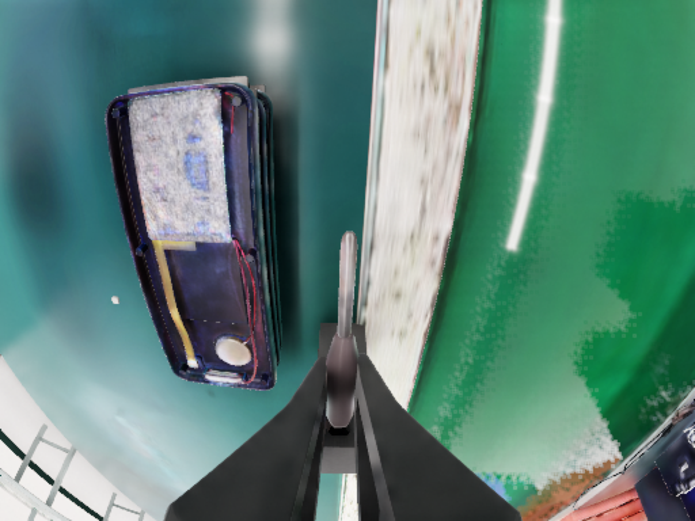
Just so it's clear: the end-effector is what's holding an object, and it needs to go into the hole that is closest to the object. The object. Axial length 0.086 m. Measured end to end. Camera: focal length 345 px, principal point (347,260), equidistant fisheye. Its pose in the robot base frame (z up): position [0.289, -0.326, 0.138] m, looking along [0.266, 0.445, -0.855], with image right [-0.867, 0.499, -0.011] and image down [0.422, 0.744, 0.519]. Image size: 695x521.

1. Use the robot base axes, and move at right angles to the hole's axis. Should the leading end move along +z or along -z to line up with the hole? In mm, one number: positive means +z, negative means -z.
0.5

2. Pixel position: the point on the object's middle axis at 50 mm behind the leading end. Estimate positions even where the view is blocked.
(344,340)

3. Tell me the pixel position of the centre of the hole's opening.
(339,424)

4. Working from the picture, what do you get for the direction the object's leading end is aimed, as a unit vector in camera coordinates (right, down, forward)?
[-0.04, 0.80, 0.60]

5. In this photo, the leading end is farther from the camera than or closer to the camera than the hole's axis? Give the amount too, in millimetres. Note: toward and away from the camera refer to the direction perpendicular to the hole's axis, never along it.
Farther, 0.5 mm

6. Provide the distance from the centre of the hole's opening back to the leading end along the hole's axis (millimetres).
3.5 mm

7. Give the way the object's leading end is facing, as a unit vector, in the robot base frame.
[0.53, 0.84, -0.10]

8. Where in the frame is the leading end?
(339,419)

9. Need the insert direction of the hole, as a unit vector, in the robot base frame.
[0.54, 0.84, 0.00]

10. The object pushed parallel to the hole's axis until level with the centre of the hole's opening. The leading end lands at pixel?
(339,423)

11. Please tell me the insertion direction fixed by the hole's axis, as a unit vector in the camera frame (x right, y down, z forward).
[-0.05, 0.85, 0.52]

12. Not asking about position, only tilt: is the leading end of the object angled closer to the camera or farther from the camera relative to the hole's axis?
Farther
